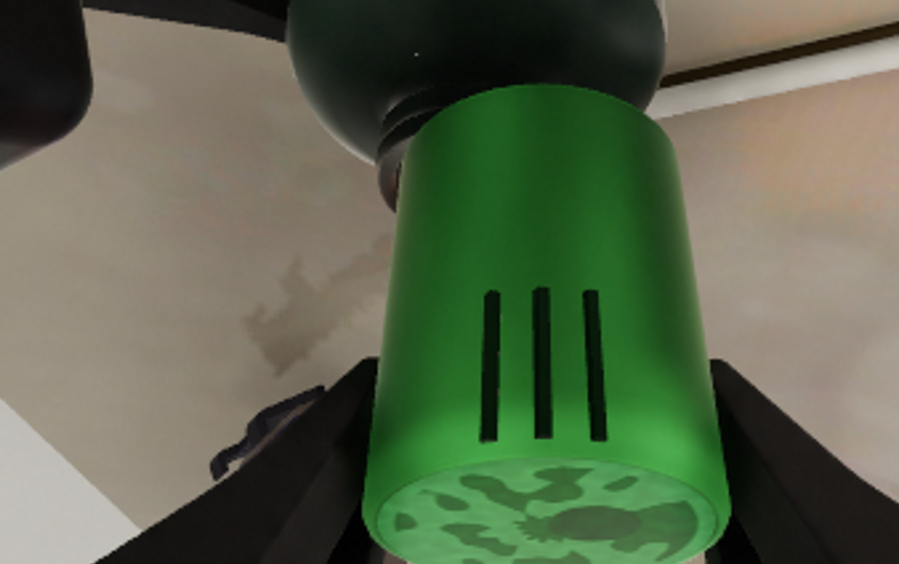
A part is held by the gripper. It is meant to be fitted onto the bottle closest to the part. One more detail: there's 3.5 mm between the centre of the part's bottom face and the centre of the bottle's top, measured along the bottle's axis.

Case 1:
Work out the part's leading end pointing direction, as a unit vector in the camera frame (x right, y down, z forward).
[0.01, -0.72, 0.69]
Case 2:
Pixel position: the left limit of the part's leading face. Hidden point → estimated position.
(401, 176)
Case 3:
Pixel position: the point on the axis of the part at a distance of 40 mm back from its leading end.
(544, 479)
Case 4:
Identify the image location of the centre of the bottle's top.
(466, 192)
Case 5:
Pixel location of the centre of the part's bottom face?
(539, 180)
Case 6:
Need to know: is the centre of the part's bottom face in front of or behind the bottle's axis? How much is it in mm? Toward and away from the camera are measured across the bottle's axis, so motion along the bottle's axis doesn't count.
in front, 8 mm
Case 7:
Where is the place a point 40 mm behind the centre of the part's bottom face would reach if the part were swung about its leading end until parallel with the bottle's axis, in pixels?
(538, 481)
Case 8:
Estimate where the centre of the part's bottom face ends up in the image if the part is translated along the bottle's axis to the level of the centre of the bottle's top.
(540, 159)
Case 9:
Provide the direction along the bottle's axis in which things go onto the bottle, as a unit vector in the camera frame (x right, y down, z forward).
[0.03, -0.73, 0.68]
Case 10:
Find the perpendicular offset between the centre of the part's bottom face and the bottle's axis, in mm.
13 mm
